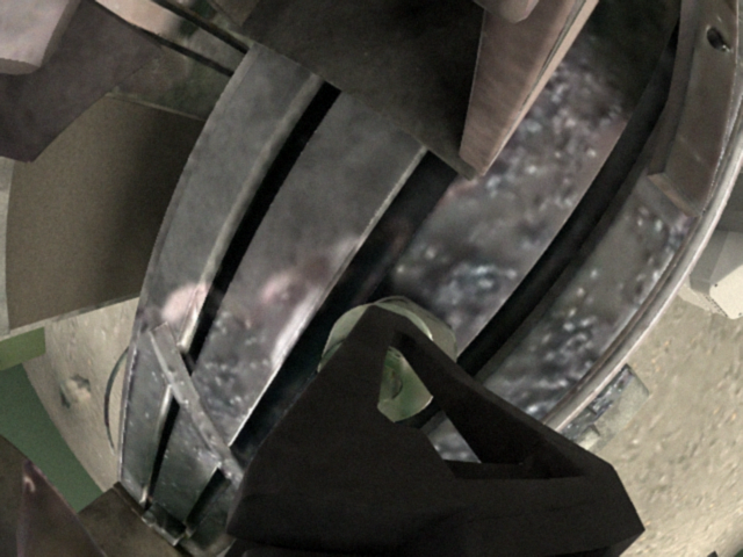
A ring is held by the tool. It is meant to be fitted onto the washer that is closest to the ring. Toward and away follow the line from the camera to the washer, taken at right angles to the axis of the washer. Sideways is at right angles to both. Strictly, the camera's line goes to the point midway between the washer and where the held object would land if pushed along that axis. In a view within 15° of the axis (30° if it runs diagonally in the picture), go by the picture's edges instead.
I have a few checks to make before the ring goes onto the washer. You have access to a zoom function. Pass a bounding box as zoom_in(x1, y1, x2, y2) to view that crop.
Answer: zoom_in(230, 220, 470, 460)
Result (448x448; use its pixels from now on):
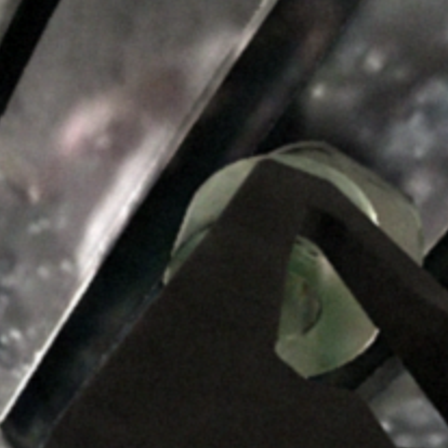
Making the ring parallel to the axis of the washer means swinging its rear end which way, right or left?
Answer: left
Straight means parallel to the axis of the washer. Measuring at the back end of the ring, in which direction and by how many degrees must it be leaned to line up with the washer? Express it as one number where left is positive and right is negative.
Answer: +14°
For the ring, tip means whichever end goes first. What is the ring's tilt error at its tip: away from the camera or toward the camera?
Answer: The tip is off by 8° toward the camera.
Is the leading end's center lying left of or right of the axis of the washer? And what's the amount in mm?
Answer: left, 7.8 mm
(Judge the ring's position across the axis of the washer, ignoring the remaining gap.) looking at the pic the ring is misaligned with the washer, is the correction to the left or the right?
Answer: to the right
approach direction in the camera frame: [0.26, -0.18, 0.95]
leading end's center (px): (281, 240)
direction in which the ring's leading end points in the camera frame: [0.09, -0.40, 0.91]
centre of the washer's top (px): (317, 249)
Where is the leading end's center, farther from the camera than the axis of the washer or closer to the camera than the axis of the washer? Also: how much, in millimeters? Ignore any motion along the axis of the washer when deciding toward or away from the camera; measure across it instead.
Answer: closer, 2.0 mm
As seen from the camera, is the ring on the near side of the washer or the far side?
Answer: near
